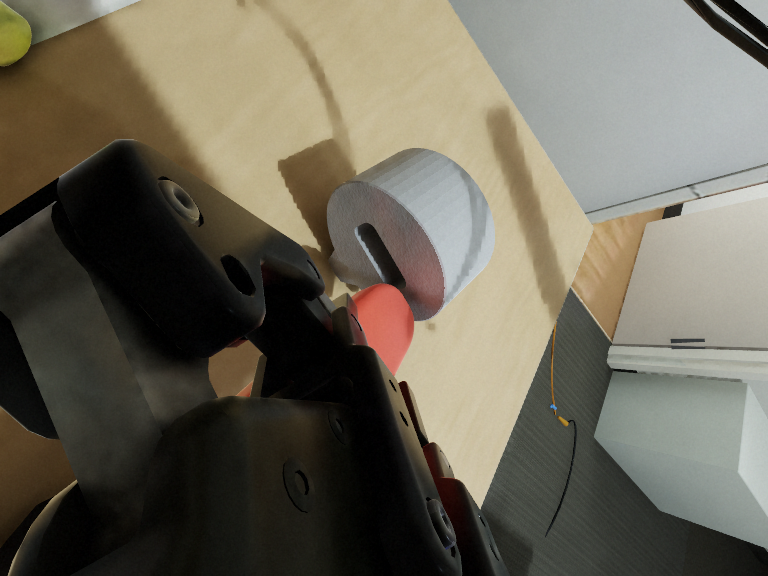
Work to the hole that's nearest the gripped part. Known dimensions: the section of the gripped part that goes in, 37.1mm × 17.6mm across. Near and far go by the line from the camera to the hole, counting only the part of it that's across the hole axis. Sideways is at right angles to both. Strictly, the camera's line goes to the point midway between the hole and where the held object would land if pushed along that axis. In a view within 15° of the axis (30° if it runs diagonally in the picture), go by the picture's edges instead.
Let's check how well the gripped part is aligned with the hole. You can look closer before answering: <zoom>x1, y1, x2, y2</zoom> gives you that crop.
<zoom>260, 140, 520, 400</zoom>
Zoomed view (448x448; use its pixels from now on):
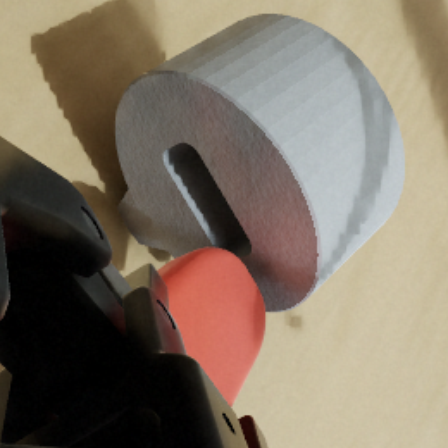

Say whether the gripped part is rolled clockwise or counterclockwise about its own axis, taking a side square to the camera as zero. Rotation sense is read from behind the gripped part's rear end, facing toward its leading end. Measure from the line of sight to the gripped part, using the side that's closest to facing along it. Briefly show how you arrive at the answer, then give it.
Across its leading end, its midline runs from (217, 256) to (248, 307)
Square to the camera, that would run from (208, 262) to (257, 301)
So it's rolled about 26° clockwise
Final answer: Clockwise

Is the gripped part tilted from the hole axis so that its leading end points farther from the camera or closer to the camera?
Farther

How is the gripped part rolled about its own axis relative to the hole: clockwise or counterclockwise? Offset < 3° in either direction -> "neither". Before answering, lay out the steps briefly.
Across its leading end, its midline runs from (217, 256) to (248, 307)
Matched to the hole, that would run from (217, 255) to (248, 307)
So it's rolled about 1° counterclockwise
Final answer: neither
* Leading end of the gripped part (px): (233, 282)
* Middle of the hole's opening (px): (206, 202)
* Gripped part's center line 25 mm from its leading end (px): (196, 329)
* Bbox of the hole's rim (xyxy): [163, 143, 251, 257]
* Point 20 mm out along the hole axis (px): (158, 239)
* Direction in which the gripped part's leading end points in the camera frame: [0.42, -0.46, 0.78]
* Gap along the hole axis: 7.6 mm
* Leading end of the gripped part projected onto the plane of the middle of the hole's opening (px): (249, 267)
